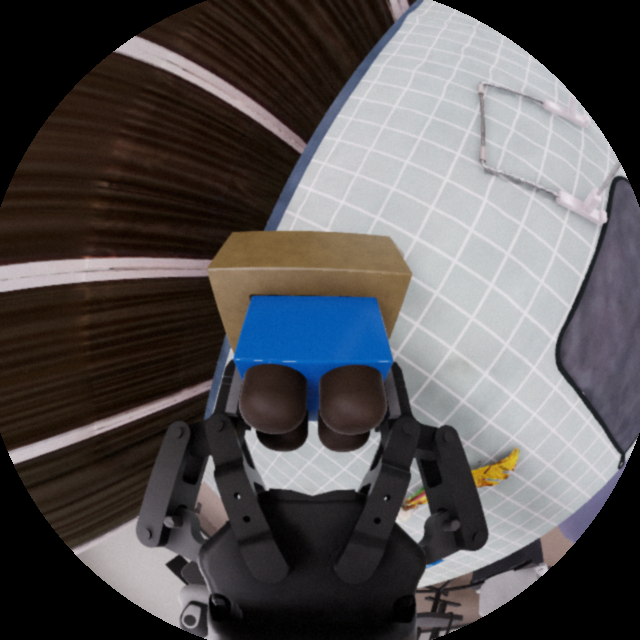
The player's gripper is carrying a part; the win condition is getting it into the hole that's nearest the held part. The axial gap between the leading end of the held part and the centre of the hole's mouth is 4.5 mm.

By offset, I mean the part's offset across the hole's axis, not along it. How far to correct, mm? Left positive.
2.7 mm
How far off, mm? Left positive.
-2.7 mm
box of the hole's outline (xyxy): [248, 294, 371, 367]
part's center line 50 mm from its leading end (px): (313, 422)
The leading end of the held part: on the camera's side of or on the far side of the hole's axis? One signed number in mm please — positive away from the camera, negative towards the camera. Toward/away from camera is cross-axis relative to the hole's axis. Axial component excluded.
-4.2
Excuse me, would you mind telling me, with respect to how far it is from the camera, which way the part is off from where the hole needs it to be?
Too near the camera
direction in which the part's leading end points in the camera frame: [-0.01, -0.70, 0.71]
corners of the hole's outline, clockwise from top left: (248, 294), (371, 297), (353, 367), (264, 365)
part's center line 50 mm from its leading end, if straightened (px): (313, 421)
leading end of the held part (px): (313, 338)
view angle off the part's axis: 49 degrees
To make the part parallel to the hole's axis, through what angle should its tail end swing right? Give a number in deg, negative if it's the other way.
0
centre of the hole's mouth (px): (309, 337)
